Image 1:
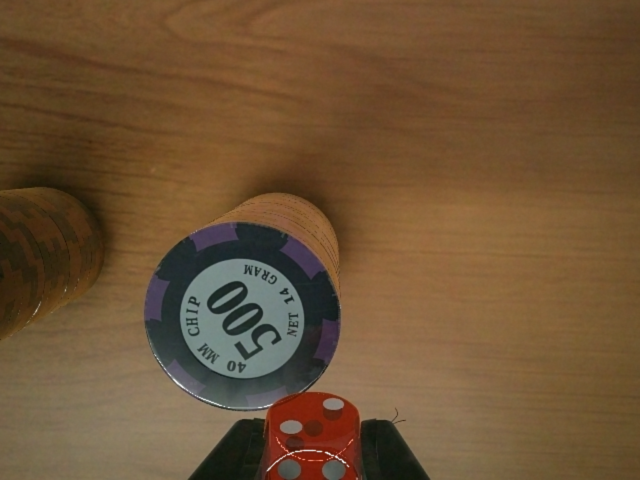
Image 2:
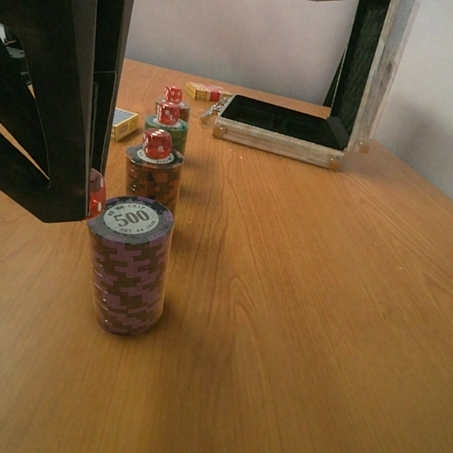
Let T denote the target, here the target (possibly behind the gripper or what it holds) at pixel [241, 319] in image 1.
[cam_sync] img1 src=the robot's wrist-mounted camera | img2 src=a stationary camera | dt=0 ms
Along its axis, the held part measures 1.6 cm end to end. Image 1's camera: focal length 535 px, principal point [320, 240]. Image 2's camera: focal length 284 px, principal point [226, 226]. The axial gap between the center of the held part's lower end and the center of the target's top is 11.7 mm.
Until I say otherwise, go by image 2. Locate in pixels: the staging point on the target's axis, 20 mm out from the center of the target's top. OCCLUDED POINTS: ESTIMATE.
[133, 181]
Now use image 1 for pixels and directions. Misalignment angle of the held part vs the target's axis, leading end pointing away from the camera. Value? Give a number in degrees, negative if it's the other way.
-5
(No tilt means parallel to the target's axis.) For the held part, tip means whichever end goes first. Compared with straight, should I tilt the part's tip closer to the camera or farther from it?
Farther from the camera.
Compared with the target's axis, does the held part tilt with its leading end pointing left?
yes
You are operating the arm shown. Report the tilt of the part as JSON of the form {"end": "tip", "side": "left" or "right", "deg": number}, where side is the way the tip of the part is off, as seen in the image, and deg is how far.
{"end": "tip", "side": "left", "deg": 2}
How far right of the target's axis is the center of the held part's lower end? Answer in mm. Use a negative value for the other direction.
18
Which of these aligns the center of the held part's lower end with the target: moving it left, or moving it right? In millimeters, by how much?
18 mm left
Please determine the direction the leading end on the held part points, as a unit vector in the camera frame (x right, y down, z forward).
[0.01, -0.26, 0.97]
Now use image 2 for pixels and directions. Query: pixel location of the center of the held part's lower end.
[83, 210]
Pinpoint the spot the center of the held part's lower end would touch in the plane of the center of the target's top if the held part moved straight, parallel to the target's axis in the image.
[85, 232]
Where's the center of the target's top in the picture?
[132, 217]
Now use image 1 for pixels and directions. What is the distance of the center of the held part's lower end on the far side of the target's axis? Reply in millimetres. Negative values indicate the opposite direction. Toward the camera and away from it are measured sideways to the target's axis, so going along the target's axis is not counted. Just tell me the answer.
13
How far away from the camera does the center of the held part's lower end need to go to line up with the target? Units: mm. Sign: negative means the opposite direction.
-13
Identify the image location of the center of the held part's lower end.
[313, 428]
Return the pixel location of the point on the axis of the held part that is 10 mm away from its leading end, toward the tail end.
[312, 464]
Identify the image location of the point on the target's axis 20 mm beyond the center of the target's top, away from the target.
[222, 357]
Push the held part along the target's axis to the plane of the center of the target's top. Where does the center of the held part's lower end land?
[315, 399]
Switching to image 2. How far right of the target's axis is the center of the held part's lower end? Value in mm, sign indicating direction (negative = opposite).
-20
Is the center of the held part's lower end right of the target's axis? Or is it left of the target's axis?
left
